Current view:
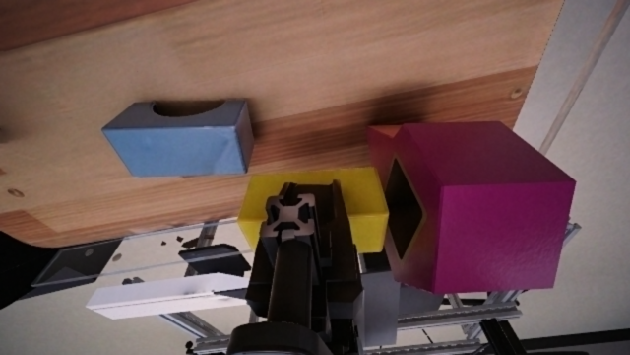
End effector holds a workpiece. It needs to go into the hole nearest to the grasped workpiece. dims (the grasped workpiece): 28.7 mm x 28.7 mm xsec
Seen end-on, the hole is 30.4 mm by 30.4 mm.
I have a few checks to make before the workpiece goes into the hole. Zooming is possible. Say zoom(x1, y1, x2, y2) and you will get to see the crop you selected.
zoom(160, 30, 460, 330)
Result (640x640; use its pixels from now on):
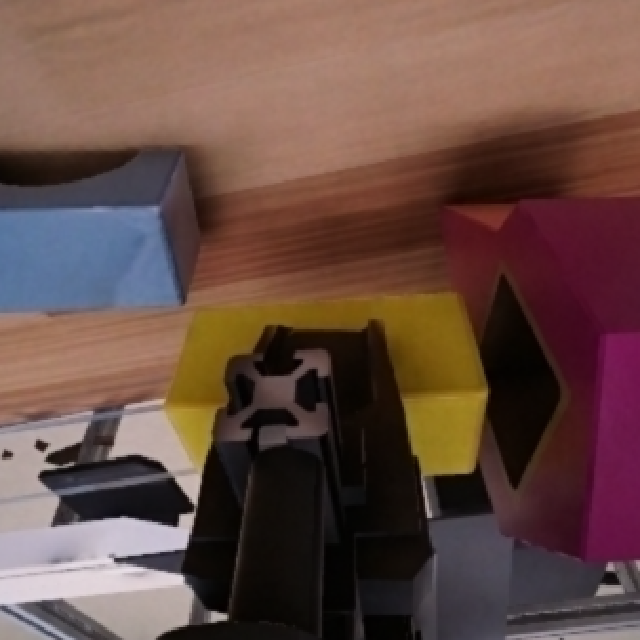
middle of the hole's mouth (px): [508, 380]
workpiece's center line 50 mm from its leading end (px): [241, 393]
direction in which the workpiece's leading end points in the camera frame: [1.00, -0.06, -0.08]
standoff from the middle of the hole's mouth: 3.7 mm
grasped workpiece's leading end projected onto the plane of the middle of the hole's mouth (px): [486, 381]
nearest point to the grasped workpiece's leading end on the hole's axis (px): [489, 381]
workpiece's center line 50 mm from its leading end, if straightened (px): [236, 390]
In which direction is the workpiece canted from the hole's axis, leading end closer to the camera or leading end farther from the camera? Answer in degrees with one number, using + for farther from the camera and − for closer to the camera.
-6
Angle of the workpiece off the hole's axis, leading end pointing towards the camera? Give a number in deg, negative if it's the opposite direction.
+6
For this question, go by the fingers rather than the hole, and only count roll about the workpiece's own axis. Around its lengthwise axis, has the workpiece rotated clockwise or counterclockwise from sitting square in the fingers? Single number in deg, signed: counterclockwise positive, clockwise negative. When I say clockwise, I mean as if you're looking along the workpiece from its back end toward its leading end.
-2
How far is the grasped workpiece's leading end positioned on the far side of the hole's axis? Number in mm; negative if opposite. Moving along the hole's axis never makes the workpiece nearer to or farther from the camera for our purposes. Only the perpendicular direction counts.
+12.4
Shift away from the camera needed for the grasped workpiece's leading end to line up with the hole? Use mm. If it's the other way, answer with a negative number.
-12.4
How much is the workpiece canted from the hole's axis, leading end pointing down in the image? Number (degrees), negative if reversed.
-1
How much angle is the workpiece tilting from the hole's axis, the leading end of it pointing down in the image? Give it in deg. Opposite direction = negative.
-1
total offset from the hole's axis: 12.4 mm
